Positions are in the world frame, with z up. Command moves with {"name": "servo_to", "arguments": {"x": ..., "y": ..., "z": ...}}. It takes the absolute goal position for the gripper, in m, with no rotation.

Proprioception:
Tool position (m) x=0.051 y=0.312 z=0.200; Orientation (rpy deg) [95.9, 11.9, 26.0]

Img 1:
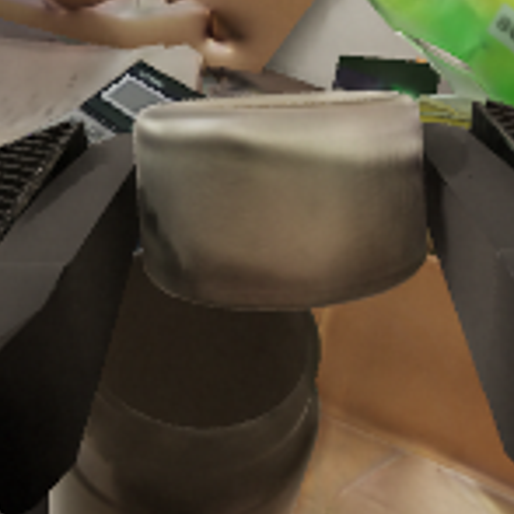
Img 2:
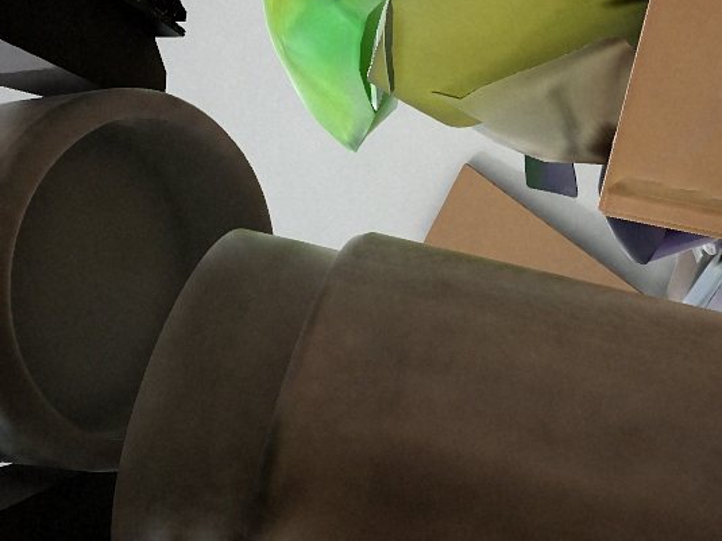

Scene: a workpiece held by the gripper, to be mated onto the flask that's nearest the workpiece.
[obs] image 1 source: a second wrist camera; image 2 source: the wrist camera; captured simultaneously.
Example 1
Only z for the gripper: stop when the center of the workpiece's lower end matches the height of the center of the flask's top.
{"name": "servo_to", "arguments": {"x": 0.051, "y": 0.312, "z": 0.185}}
